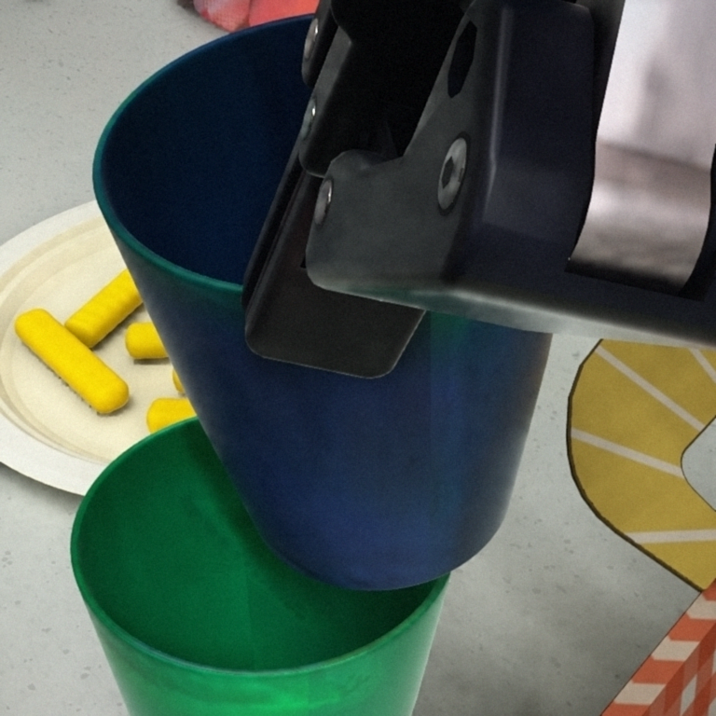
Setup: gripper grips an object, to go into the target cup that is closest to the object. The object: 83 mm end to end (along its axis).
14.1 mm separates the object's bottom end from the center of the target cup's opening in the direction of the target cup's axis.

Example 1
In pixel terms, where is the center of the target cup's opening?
(265, 525)
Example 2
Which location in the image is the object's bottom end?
(380, 487)
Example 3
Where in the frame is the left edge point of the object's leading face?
(249, 498)
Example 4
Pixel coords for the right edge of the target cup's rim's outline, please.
(451, 520)
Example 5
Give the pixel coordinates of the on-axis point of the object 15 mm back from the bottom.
(374, 434)
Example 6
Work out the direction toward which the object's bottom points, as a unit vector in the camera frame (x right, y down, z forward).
[0.09, 0.73, 0.68]
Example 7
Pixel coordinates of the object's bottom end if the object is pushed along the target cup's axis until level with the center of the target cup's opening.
(379, 539)
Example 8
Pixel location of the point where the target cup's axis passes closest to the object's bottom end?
(262, 473)
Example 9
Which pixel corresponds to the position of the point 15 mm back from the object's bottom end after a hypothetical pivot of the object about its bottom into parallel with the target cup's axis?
(381, 429)
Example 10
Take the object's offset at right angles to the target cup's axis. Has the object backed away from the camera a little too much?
No
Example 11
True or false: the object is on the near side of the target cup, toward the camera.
True
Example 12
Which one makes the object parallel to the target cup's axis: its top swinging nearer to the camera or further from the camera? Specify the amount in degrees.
5 degrees further
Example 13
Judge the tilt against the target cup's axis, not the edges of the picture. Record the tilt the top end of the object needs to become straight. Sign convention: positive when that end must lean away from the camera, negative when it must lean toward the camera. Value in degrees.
5°
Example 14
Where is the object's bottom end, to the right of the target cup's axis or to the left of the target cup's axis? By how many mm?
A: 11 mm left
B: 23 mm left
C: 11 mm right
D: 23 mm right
D
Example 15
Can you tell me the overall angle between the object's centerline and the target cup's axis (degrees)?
7
